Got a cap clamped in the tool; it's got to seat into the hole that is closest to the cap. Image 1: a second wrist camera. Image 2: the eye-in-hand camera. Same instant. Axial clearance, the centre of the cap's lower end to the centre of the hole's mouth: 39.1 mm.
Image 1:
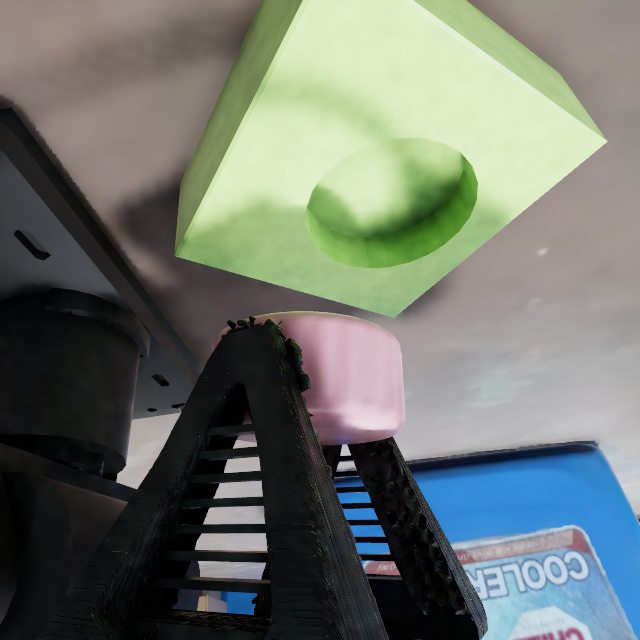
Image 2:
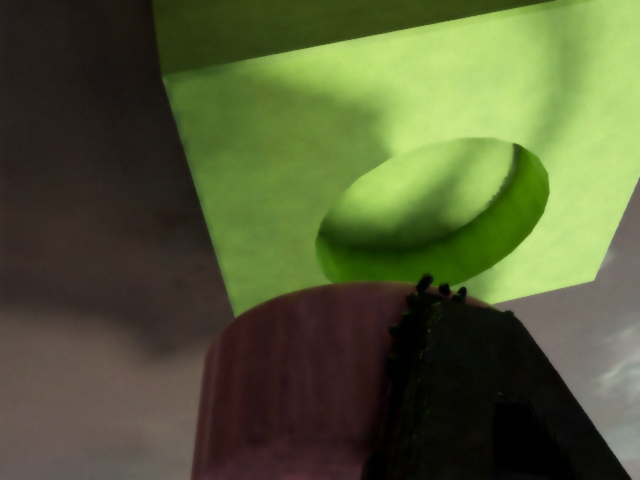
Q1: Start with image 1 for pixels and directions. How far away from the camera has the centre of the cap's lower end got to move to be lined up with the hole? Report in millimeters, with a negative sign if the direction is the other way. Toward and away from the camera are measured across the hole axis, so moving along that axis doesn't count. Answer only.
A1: -6.3

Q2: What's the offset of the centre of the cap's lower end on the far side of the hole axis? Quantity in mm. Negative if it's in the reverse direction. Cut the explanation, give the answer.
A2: 6.3

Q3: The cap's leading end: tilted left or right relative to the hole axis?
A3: Right

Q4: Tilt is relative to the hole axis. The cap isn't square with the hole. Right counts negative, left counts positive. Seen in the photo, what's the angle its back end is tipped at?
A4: 8°

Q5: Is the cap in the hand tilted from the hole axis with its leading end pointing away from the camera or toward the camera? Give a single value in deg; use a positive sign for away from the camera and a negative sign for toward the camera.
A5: -10

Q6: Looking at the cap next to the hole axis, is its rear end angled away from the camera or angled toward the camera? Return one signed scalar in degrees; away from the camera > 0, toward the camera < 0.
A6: 10
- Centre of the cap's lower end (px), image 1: [307, 344]
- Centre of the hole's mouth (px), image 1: [390, 212]
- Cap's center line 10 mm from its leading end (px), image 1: [306, 377]
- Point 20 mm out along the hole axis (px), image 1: [403, 260]
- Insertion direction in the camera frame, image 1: [-0.10, -0.83, 0.55]
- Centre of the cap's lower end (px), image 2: [366, 361]
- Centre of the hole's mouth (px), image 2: [433, 228]
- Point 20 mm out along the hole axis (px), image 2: [463, 299]
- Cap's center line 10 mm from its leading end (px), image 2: [369, 418]
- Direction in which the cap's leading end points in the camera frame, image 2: [0.00, -0.80, 0.60]
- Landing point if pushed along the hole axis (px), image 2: [316, 192]
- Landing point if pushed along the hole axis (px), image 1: [296, 244]

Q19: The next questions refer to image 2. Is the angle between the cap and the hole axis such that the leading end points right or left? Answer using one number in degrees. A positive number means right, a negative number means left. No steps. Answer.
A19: 12

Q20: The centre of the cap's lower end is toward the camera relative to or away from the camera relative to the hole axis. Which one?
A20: Toward

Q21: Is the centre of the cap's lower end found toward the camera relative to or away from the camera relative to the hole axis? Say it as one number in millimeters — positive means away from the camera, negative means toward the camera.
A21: -25.4
